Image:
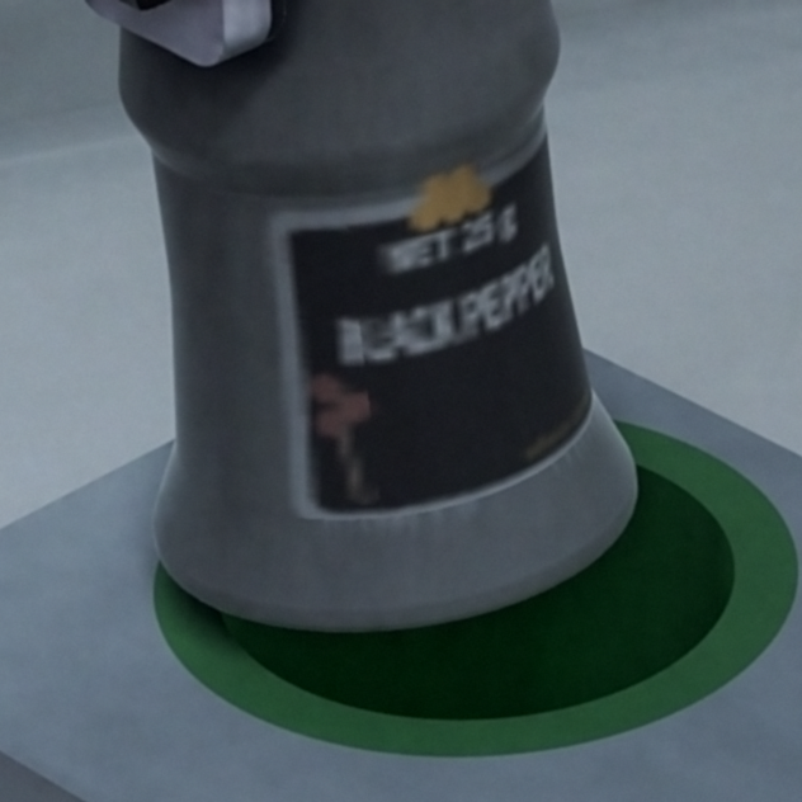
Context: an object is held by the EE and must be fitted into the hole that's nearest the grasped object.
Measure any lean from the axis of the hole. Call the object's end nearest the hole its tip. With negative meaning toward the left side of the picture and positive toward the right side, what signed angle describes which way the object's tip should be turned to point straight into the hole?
-4°

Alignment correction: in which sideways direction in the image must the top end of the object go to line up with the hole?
Right

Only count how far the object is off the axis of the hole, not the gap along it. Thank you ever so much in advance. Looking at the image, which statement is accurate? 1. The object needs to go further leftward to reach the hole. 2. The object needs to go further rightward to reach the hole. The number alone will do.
2

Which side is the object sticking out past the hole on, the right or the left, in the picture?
left

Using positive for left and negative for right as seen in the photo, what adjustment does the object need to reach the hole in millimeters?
-7 mm

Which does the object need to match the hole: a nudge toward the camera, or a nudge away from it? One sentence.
It needs a nudge toward the camera.

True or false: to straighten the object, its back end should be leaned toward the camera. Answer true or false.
true

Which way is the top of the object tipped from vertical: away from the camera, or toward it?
away
